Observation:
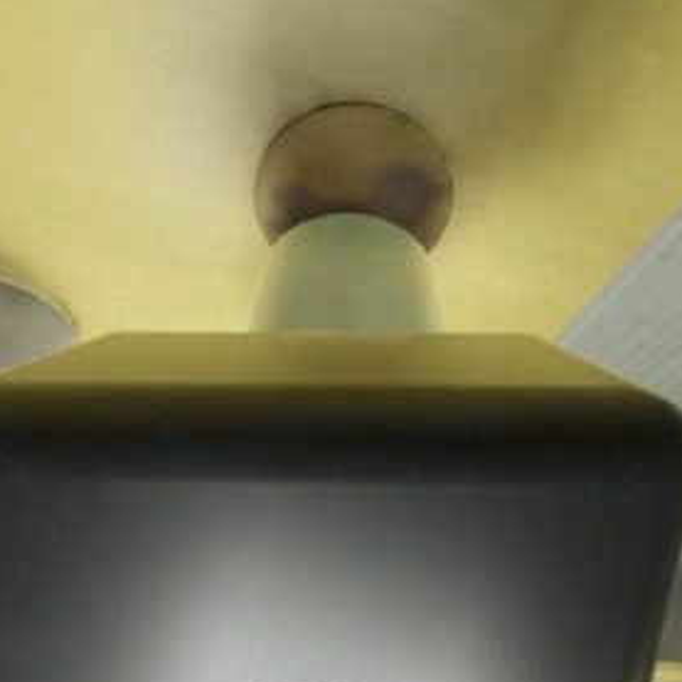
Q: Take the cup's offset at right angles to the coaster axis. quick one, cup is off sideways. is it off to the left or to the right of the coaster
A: to the left
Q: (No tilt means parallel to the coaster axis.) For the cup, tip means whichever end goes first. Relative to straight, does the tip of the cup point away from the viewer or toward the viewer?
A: away
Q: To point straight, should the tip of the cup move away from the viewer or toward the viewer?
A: toward
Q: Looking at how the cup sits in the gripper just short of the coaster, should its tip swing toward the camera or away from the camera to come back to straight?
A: Its tip should swing 4° toward the camera.
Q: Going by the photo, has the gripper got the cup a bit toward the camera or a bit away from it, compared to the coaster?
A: A bit away from the camera, 23.9 mm.
